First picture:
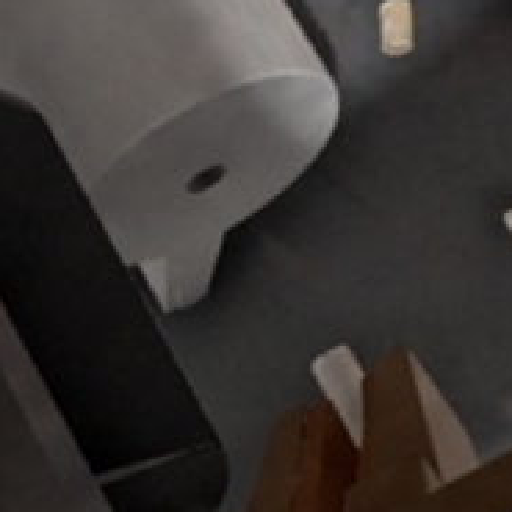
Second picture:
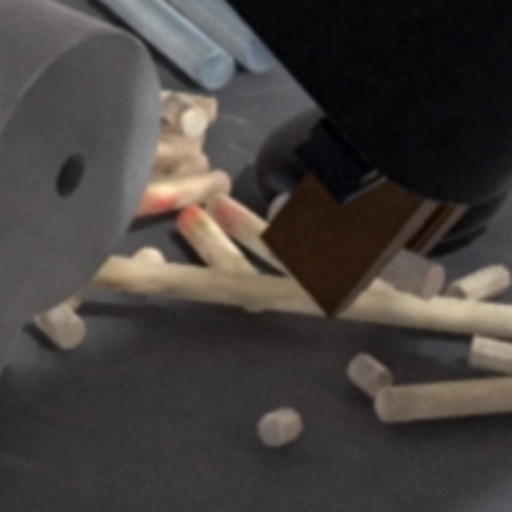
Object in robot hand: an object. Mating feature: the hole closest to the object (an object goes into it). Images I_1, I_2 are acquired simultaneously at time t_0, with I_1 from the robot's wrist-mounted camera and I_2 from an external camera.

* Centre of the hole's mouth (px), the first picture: (206, 179)
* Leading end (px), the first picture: (328, 355)
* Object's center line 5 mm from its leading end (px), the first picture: (349, 393)
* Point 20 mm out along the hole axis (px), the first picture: (281, 311)
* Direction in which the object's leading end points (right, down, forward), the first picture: [-0.45, -0.88, 0.16]
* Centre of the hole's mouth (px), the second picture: (70, 175)
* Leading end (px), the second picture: (278, 210)
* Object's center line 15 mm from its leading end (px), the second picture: (376, 256)
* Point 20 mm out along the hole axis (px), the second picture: (197, 231)
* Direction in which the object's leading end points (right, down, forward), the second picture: [-0.78, -0.37, 0.50]
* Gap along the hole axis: 29.1 mm
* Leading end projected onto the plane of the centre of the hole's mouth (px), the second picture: (91, 129)
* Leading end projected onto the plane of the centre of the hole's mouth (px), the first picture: (211, 152)

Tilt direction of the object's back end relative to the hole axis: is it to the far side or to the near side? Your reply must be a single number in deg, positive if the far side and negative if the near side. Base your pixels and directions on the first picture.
1

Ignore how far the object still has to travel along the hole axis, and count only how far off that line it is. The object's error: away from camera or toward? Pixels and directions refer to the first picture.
Toward the camera.

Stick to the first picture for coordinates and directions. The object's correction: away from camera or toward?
Away from the camera.
